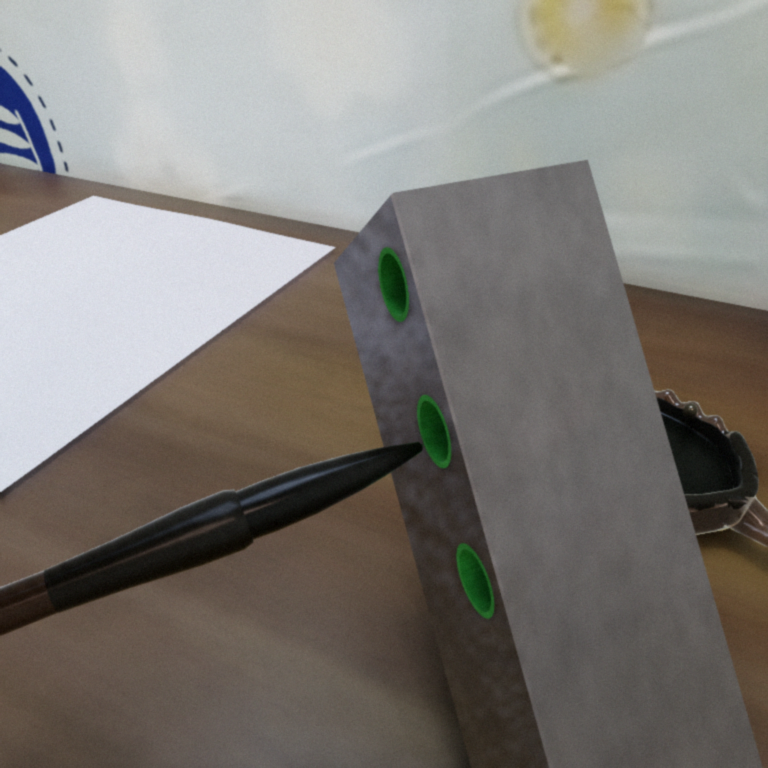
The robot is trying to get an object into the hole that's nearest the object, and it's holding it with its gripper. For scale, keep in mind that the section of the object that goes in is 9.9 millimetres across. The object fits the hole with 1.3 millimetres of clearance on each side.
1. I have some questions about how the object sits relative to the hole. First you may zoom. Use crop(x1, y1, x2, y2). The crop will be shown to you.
crop(290, 330, 490, 530)
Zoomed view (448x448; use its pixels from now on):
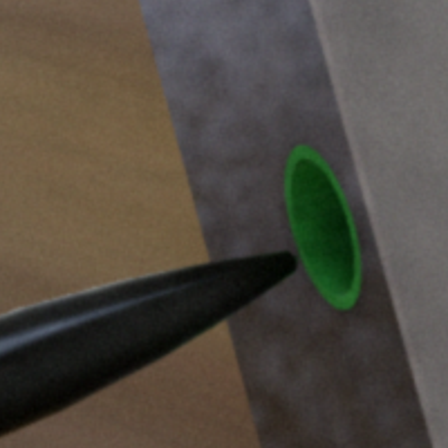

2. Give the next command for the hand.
Tilt the object's back end 5° toward the top of the picture and 3° to the near side, pivoting on its leading end. Move the object 2 mm toward the top of the picture and 4 mm to the near side. Then slide it straight in.
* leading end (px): (297, 258)
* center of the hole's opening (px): (321, 227)
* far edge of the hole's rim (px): (297, 235)
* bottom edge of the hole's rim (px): (341, 296)
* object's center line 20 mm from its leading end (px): (93, 338)
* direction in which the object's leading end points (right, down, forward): [0.90, -0.33, 0.28]
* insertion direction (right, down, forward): [0.92, -0.24, 0.32]
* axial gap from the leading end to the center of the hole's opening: 1 mm
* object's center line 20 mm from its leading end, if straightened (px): (90, 320)
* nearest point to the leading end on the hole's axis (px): (306, 231)
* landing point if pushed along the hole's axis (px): (311, 254)
